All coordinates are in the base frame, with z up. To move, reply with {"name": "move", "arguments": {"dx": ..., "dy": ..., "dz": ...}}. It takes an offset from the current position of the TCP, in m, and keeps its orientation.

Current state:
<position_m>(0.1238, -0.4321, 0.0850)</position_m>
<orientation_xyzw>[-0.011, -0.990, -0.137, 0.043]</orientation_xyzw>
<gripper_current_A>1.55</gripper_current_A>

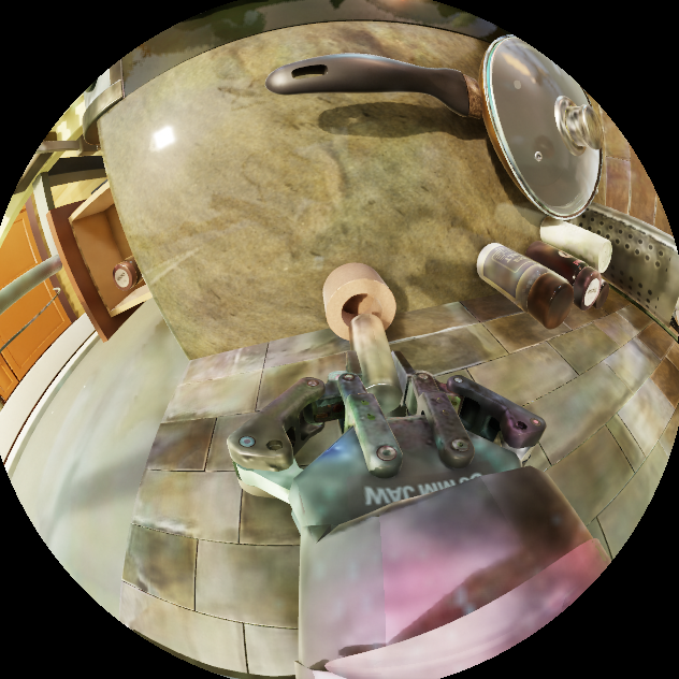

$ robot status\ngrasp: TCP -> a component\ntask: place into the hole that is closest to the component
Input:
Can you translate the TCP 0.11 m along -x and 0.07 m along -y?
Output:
{"name": "move", "arguments": {"dx": -0.1100, "dy": -0.0700, "dz": 0.0000}}
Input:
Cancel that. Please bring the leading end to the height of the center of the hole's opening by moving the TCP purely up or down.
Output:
{"name": "move", "arguments": {"dx": 0.0000, "dy": 0.0000, "dz": -0.0015}}
